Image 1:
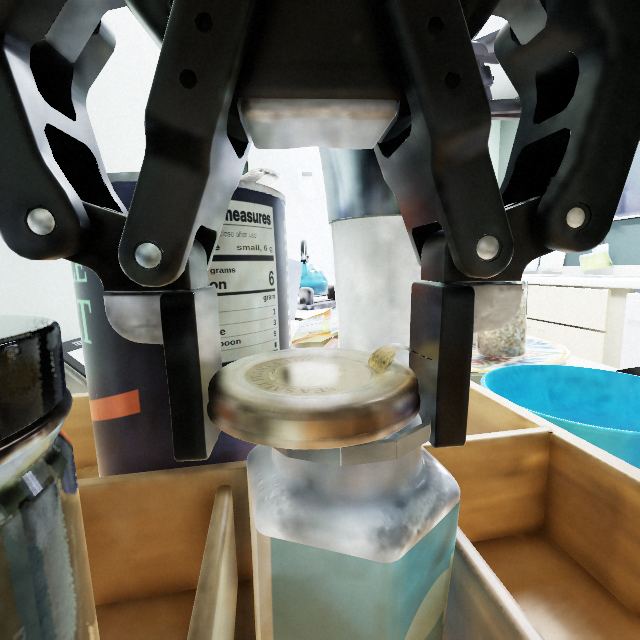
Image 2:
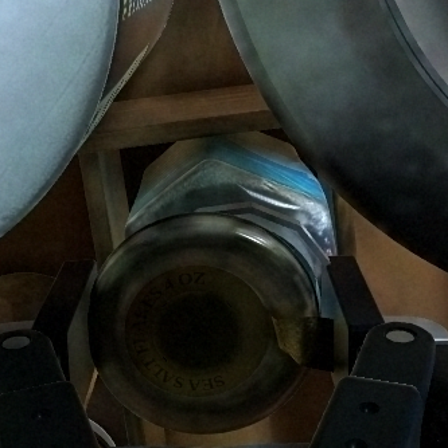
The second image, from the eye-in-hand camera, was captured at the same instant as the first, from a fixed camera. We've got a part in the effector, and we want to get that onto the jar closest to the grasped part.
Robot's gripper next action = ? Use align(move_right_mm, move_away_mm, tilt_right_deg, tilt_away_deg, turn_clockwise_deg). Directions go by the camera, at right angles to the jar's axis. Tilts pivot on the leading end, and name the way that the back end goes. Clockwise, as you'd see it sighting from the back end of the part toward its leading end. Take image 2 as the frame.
align(7.4, -2.8, 0, 0, 0)
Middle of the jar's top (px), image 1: (343, 403)
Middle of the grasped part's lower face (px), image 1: (314, 397)
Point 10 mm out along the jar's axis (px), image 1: (342, 365)
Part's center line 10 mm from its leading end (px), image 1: (313, 357)
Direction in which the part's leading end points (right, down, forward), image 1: [0.02, 0.99, 0.16]
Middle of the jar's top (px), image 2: (237, 302)
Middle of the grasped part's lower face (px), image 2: (203, 320)
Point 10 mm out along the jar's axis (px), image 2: (238, 322)
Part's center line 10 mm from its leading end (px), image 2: (203, 342)
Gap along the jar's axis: 3.0 mm
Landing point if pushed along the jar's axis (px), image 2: (204, 314)
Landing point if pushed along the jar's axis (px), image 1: (314, 409)
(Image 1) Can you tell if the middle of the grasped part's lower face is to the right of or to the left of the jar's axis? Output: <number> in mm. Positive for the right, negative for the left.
-7.2
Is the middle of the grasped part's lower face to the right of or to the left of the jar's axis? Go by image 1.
Left
